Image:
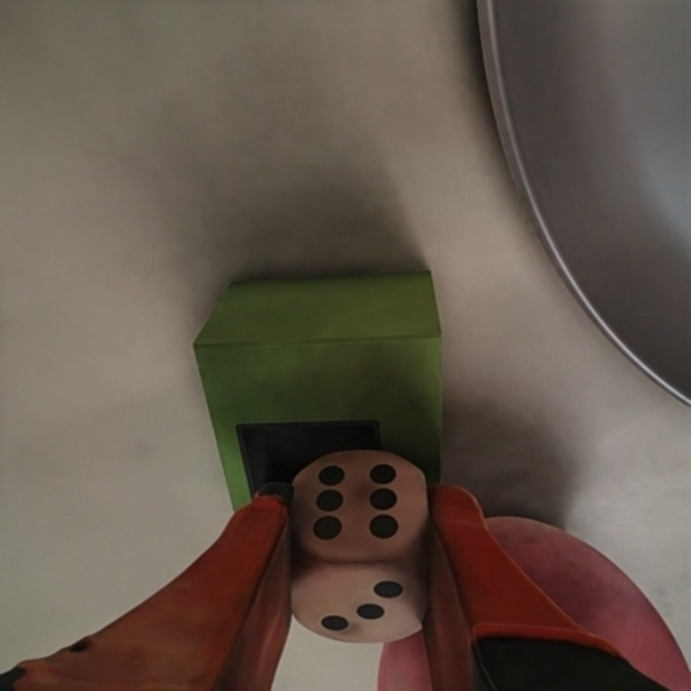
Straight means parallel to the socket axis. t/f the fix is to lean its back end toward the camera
true

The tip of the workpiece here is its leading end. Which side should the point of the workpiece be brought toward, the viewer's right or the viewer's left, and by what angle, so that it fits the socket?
The viewer's right, 1.9°

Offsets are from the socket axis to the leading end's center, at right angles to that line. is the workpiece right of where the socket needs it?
yes
